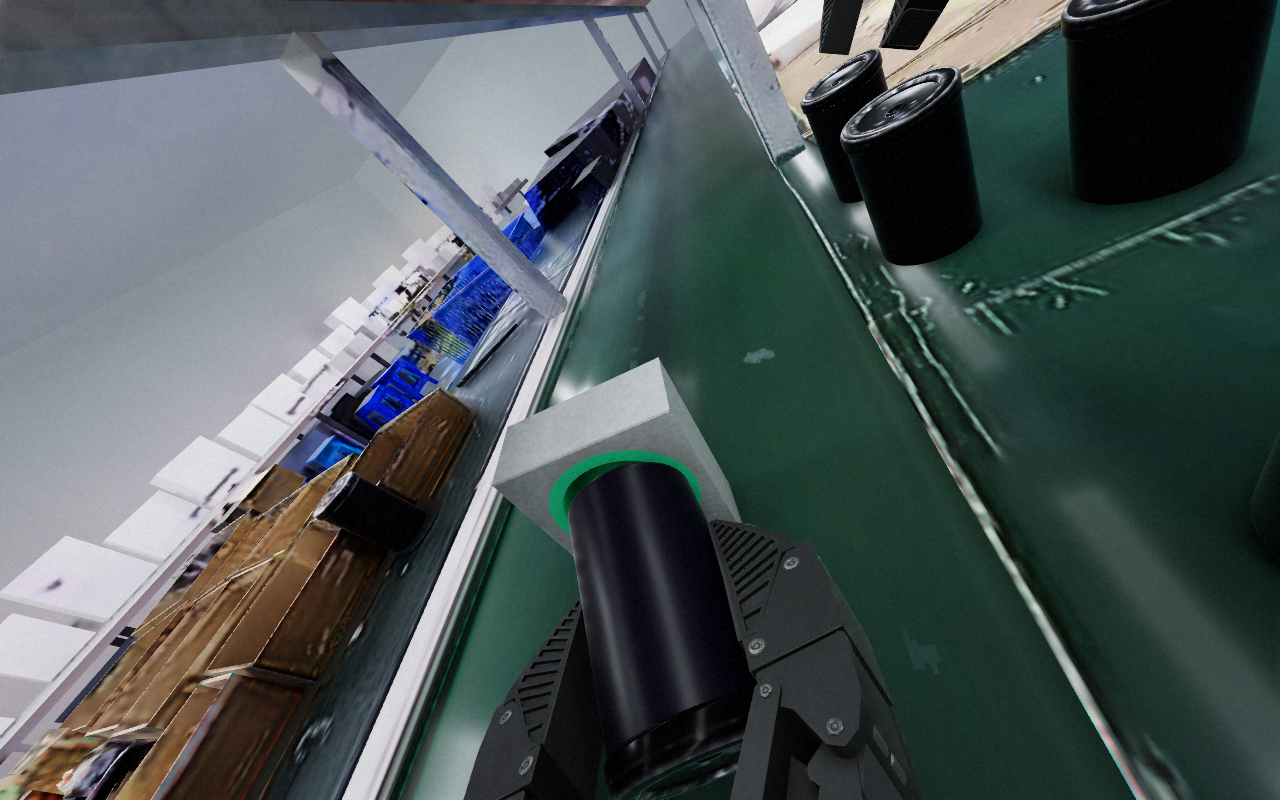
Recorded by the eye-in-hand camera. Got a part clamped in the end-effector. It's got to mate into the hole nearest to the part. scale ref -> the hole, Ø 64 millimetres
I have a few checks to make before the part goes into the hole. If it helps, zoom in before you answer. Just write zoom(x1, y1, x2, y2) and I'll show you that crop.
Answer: zoom(410, 290, 900, 780)
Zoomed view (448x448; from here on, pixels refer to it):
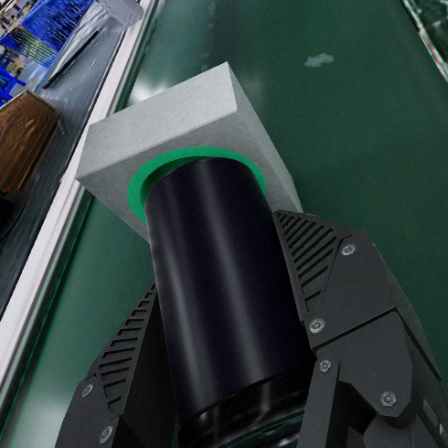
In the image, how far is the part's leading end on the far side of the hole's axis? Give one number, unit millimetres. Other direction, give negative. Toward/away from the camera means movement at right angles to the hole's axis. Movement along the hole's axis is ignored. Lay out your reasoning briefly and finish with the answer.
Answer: Leading end at (201, 197), hole at (197, 195)
Gap along the axis ≈ 7.5 mm
Pushed straight in, it lands at (201, 185)
Its miss has a component of 9.7 px nearer to the camera
Scale that way ≈ 1.15 px/mm
Offset = 9.7 / 1.15 = 8.4 mm
=> -8.4
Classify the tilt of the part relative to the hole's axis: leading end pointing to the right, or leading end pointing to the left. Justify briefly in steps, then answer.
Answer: Leading end at (201, 197)
50 mm back along its center line: (231, 290)
If it were straight, that would be at (208, 293)
The difference has a component of 22.7 px to the right
At about 2.34 px/mm, that's 22.7 / 2.34 = 9.7 mm
Its rear end leans asin(9.7 / 50) = 11° that way, so its leading end points to the left
=> Left
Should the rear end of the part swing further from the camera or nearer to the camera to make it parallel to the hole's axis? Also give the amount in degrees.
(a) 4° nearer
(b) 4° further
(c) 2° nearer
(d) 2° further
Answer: c
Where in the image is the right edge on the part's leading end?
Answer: (255, 183)
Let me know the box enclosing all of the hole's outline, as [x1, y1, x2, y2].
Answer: [139, 156, 254, 229]
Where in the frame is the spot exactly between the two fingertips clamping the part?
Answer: (230, 261)
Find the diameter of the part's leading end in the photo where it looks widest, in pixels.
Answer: 116 px
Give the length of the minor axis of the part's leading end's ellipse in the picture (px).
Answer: 68 px
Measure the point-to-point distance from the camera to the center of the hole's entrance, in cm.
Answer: 21.3 cm
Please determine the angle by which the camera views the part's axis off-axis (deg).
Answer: 55°
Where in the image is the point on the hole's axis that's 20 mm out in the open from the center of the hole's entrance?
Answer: (199, 227)
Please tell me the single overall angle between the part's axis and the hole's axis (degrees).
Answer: 11°
